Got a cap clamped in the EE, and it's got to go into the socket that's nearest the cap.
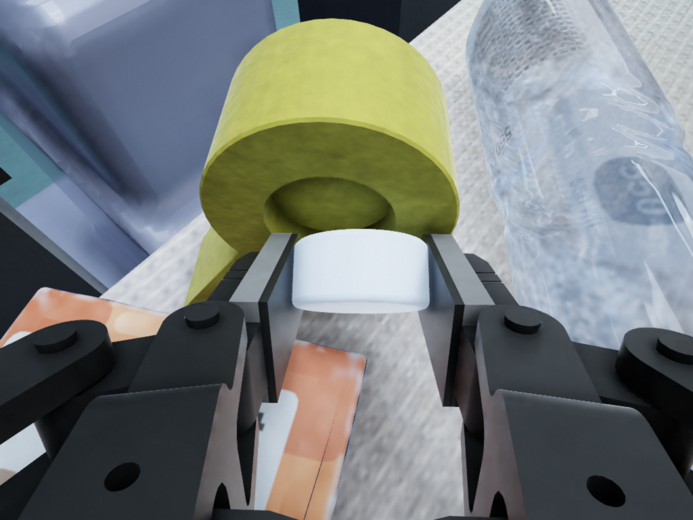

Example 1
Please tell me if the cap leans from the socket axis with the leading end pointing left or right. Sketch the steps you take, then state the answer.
Leading end at [360, 246]
10 mm back along its center line: [360, 287]
If it were straight, that would be at [359, 282]
The difference has a component of 1.9 px right
At about 4.32 px/mm, that's 1.9 / 4.32 = 0.4 mm
Its back end leans asin(0.4 / 10) = 2° that way, so its leading end points left
=> Left
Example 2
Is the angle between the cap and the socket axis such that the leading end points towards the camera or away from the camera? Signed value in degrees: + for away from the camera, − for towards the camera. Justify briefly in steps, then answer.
If it were straight, the cap would be seen about 57° from end-on
It's seen about 76° from end-on
Its back end leans 76 - 57 = 19° away from the camera, so its leading end points towards the camera
=> -19
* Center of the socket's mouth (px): [329, 222]
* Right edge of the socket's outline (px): [395, 226]
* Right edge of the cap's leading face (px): [426, 247]
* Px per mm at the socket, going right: 4.0
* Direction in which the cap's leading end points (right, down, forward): [0.01, -0.98, 0.21]
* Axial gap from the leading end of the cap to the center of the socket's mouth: 6.4 mm
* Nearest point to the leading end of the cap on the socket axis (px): [327, 244]
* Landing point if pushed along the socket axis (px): [361, 224]
